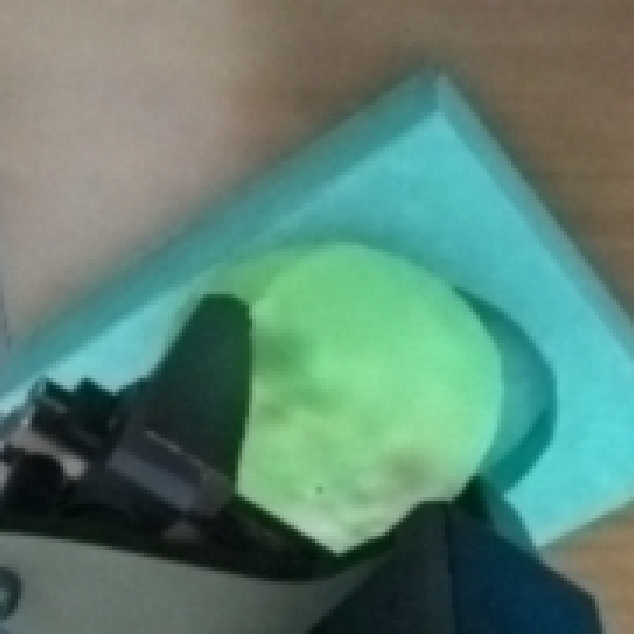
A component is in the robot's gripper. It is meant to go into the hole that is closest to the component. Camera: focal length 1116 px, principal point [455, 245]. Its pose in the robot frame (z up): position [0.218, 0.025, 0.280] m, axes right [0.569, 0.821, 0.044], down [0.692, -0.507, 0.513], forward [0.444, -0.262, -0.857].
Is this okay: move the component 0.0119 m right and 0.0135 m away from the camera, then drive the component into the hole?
Yes. It's already straight, so go ahead.
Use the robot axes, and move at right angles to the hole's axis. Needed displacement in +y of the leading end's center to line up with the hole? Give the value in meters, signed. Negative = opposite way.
0.0007
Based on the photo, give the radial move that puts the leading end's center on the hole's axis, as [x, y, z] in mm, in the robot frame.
[18.0, 0.7, 0.0]
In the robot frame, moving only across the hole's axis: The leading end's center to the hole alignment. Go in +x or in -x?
+x
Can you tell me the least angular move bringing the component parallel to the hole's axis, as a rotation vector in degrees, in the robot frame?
[-1, 1, 0]
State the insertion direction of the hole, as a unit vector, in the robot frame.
[0.00, 0.00, -1.00]
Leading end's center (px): [329, 386]
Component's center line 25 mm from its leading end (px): [318, 478]
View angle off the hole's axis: 40°
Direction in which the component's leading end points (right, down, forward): [-0.02, -0.51, 0.86]
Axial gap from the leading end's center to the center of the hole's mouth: 0.0072 m
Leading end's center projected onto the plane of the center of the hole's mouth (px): [331, 363]
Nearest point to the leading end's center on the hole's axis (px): [389, 444]
